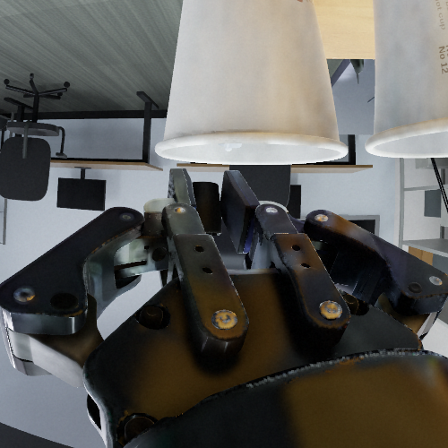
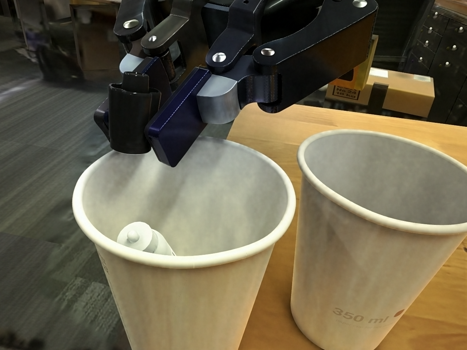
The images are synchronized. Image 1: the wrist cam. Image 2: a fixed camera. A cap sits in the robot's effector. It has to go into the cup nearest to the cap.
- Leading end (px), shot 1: (201, 184)
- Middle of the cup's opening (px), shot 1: (251, 156)
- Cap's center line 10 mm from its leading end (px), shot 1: (201, 205)
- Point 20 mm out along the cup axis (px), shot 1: (250, 200)
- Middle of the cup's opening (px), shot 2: (189, 181)
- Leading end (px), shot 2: (130, 147)
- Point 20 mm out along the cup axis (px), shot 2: (190, 138)
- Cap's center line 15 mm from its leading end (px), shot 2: (133, 110)
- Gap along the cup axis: 13 mm
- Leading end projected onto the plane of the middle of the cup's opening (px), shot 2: (133, 176)
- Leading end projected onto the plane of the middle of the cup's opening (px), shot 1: (202, 156)
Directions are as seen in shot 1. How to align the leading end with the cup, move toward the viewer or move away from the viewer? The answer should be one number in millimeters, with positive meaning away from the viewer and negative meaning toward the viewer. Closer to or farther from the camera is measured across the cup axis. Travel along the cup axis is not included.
-5
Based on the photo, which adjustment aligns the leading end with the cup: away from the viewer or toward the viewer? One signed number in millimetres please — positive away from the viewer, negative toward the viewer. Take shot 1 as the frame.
-5
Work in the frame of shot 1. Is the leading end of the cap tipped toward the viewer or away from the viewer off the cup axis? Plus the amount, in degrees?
12 degrees away
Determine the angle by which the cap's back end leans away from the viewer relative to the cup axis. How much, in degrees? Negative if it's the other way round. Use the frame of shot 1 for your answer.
-12
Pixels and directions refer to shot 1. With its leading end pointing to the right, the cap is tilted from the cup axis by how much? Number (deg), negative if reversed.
-3
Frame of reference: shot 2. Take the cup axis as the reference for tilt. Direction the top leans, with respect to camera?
Away from the camera.
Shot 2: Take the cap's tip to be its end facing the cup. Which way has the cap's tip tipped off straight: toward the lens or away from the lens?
Toward the lens, by 9°.
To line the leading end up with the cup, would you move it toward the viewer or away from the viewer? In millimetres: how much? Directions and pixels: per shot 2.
5 mm toward
